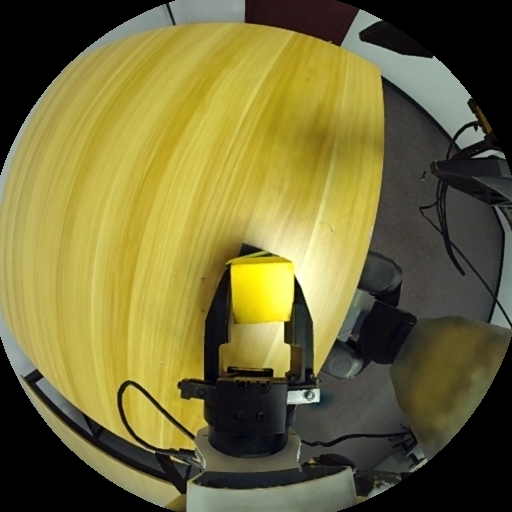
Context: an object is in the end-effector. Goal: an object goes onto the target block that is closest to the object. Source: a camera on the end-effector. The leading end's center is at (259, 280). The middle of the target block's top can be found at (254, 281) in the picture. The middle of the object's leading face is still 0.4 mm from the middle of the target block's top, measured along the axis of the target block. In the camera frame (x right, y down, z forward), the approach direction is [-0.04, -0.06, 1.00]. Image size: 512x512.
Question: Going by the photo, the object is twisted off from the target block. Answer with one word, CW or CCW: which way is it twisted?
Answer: CW

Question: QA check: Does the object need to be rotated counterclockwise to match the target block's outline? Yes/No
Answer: Yes
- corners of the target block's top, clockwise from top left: (224, 264), (271, 251), (283, 297), (237, 309)

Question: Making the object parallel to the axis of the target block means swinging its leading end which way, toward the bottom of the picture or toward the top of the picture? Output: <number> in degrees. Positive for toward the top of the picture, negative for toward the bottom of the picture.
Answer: -1
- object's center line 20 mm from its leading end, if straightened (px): (261, 286)
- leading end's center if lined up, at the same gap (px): (254, 281)
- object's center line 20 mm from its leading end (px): (261, 286)
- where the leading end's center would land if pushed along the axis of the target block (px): (259, 280)

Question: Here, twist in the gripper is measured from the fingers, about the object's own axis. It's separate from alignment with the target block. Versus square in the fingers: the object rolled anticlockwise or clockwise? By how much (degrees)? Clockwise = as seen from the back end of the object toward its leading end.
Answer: 6° anticlockwise
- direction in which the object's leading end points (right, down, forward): [-0.04, -0.07, 1.00]
